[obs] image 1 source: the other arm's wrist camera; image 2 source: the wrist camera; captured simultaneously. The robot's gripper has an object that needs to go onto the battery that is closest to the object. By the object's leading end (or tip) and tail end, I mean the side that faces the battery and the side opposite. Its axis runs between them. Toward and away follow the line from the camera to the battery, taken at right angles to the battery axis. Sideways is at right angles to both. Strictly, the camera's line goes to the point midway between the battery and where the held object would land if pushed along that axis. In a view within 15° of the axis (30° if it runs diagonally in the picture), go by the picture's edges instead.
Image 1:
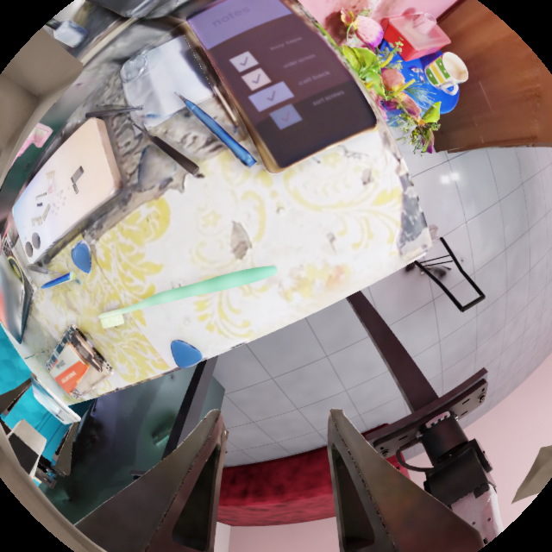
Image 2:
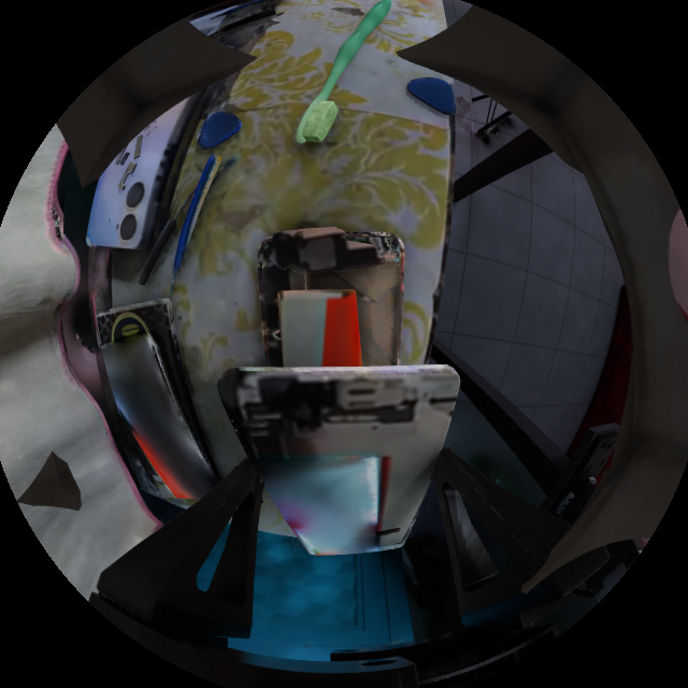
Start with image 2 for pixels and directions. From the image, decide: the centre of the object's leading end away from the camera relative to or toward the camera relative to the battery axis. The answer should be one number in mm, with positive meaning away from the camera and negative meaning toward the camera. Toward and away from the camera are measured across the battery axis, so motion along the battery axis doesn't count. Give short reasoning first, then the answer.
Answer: Image 2: leading end at (346, 502), battery at (328, 404)
Image 1: leading end at (51, 402), battery at (67, 373)
Let g be the gap along the axis, d the offset away from image 2's camera, and s the offset to the right in image 2
s ≈ 12.2 mm
In image 2 it looks 49.3 mm out along the axis: 0.51 g + 0.86 d - 0.07 s = 49.3
In image 1 it looks 52.8 mm out along the axis: 0.91 g + 0.41 d + 0.02 s = 52.8
Solving: g = 43.0 mm, d = 32.8 mm
So: 32.8

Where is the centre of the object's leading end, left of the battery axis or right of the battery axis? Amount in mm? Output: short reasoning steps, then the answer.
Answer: Leading end at (346, 502), battery at (328, 404)
Gap along the axis ≈ 42.8 mm
Pushed straight on, it lands at (346, 449)
Its miss has a component of 20.4 px right
Scale that way ≈ 1.67 px/mm
Offset = 20.4 / 1.67 = 12.2 mm
So: 12.2 mm right

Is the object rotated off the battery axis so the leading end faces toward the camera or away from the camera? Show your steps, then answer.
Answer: Leading end at (346, 502)
10 mm back along its center line: (348, 519)
If it were straight, that would be at (346, 517)
The difference has a component of 1.5 px away from the camera
At about 1.08 px/mm, that's 1.5 / 1.08 = 1.4 mm
Its tail end leans asin(1.4 / 10) = 8° that way, so its leading end points toward the camera
So: toward

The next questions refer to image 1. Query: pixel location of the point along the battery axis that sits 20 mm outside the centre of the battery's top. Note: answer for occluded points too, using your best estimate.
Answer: (59, 381)

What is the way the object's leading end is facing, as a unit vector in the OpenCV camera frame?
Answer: [0.08, -0.46, 0.88]

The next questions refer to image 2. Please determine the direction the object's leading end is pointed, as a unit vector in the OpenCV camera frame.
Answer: [-0.05, -0.42, 0.91]

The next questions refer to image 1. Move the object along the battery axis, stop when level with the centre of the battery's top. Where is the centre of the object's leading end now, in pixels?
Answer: (66, 384)

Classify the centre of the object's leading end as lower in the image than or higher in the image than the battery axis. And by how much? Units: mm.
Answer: 10.0 mm lower

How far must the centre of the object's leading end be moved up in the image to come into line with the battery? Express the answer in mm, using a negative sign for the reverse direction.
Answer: 10.0

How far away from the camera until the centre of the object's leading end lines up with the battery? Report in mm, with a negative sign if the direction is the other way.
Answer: -33.9

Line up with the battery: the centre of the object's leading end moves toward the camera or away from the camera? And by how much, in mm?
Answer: 33.9 mm toward
